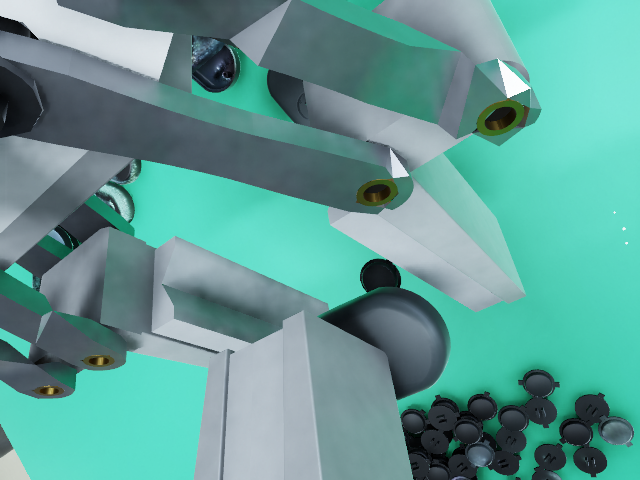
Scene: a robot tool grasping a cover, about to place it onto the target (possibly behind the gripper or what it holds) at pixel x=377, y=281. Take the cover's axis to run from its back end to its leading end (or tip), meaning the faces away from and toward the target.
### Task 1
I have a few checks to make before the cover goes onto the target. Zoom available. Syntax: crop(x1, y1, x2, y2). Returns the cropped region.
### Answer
crop(170, 150, 500, 480)
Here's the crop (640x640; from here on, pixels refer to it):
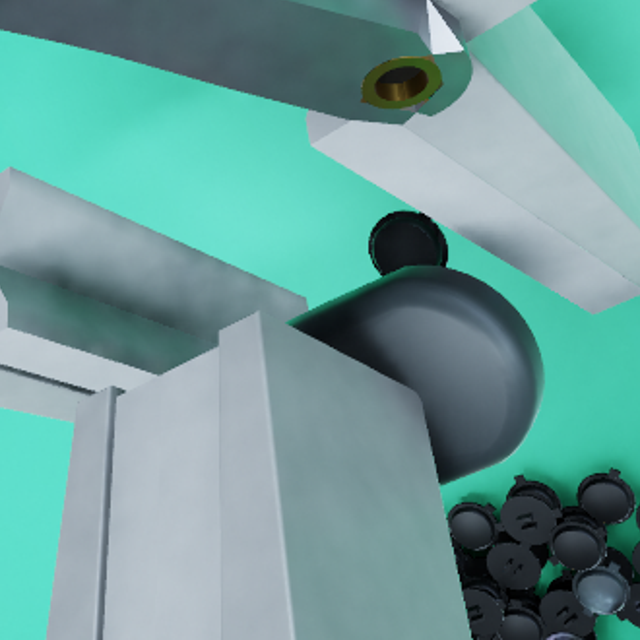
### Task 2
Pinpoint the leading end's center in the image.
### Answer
[340, 406]
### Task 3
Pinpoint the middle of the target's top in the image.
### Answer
[403, 254]
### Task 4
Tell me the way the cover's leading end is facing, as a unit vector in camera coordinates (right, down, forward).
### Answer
[0.42, -0.27, 0.87]
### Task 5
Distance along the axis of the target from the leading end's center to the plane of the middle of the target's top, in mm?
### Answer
40 mm
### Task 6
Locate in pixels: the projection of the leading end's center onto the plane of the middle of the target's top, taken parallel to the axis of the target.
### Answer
[442, 269]
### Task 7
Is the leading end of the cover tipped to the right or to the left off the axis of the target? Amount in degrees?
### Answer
right, 2 degrees
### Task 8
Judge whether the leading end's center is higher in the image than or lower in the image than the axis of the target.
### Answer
lower
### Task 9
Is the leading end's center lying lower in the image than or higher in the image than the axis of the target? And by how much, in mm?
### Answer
lower, 1 mm
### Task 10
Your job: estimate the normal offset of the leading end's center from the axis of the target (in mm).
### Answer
6 mm
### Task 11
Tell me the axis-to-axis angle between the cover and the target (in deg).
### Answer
2 degrees
